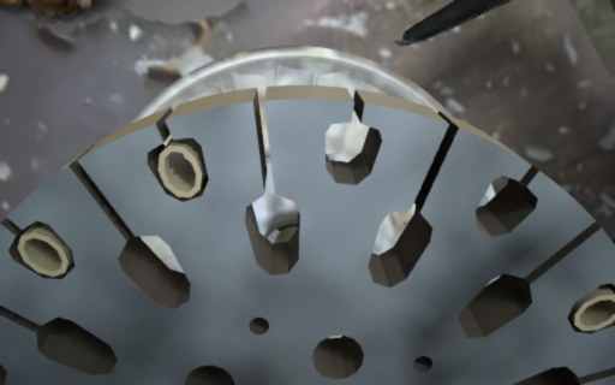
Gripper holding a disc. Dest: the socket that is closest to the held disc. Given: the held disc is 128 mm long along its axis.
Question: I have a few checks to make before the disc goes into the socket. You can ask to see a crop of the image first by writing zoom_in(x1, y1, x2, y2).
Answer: zoom_in(150, 110, 370, 330)
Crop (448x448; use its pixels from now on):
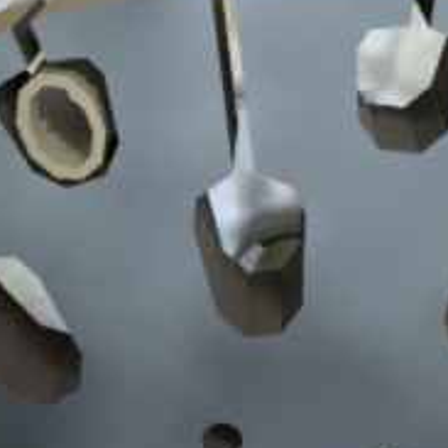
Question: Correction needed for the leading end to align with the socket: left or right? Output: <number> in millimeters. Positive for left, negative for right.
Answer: 0
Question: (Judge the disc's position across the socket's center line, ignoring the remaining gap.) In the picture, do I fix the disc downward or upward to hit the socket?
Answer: Fix it downward in the picture.
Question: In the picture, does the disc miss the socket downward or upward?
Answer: It misses upward in the picture.
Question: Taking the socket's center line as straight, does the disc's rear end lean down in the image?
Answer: yes
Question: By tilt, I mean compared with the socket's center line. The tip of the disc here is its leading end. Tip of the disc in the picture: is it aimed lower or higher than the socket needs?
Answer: higher
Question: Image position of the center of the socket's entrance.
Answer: (295,305)
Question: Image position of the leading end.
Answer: (294,277)
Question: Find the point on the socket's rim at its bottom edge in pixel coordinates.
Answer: (295,383)
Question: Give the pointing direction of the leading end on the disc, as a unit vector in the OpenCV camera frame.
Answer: [-0.03, -0.33, 0.94]
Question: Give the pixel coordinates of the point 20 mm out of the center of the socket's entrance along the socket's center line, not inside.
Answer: (296,342)
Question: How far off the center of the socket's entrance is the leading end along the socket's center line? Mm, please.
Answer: Can't tell exactly when looking along the axis: about 0 to 14 mm. A side view would settle it.
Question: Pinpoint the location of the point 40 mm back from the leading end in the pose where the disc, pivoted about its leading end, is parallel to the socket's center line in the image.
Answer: (295,355)
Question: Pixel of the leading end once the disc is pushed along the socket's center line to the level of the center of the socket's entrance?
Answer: (294,273)
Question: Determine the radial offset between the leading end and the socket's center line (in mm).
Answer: 5 mm
